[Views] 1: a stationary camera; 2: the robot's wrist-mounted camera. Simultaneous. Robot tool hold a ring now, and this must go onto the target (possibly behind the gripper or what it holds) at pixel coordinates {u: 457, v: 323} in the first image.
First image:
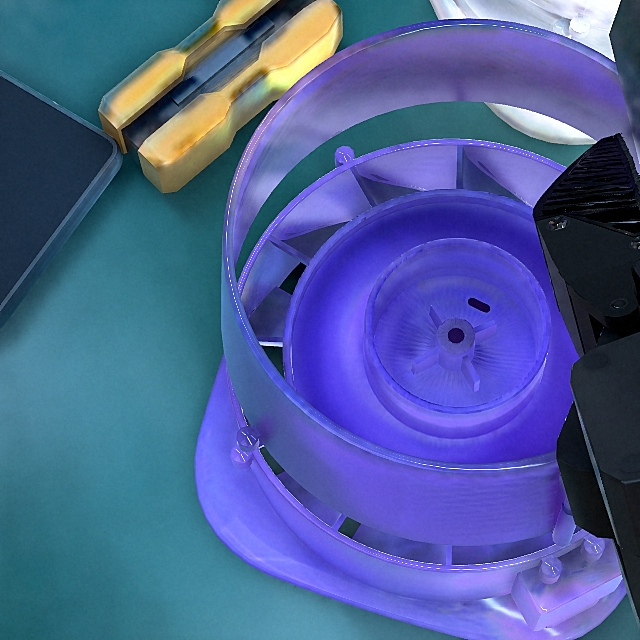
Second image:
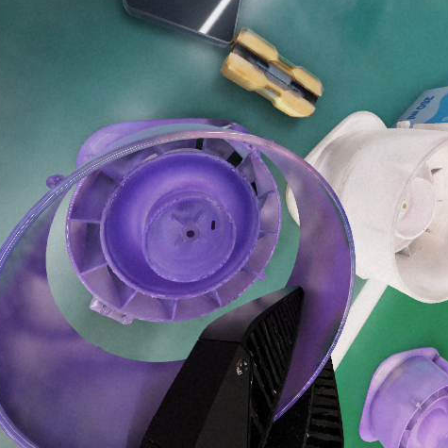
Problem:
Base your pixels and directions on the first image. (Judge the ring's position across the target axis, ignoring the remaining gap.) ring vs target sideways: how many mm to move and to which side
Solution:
0.8 mm, left
